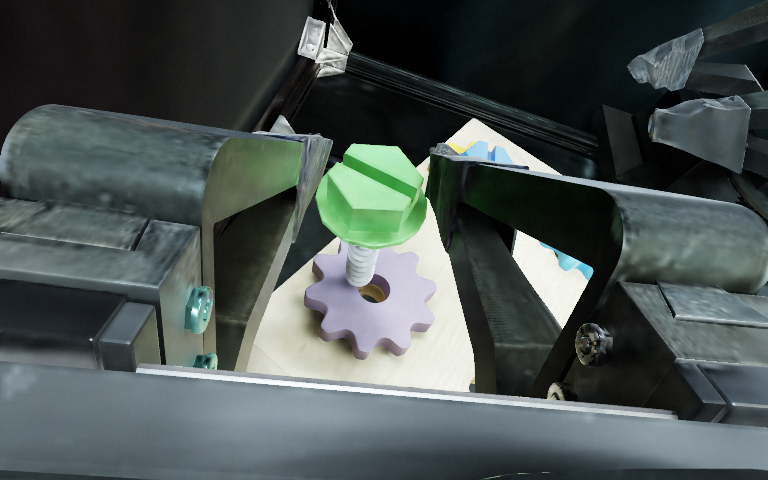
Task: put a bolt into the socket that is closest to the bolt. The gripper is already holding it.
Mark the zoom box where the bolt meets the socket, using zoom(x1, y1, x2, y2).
zoom(280, 190, 410, 320)
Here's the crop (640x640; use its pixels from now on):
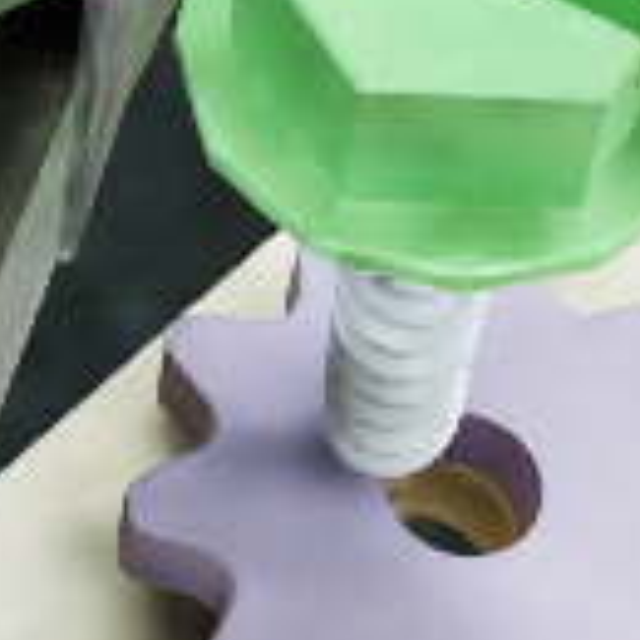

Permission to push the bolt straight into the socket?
Not yet. Tilt the bolt's top 4 degrees right and 5 degrees farther from the camera, pivoting on its bottom. Move the bolt 8 mm right and 1 mm closer to the camera. Then slide it straight in.
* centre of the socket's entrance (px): [464, 481]
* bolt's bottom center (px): [388, 419]
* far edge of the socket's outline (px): [488, 417]
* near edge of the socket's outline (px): [438, 549]
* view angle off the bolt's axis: 28 degrees
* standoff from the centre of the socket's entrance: 3 mm
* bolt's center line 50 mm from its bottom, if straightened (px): [537, 11]
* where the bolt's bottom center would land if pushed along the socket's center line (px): [381, 437]
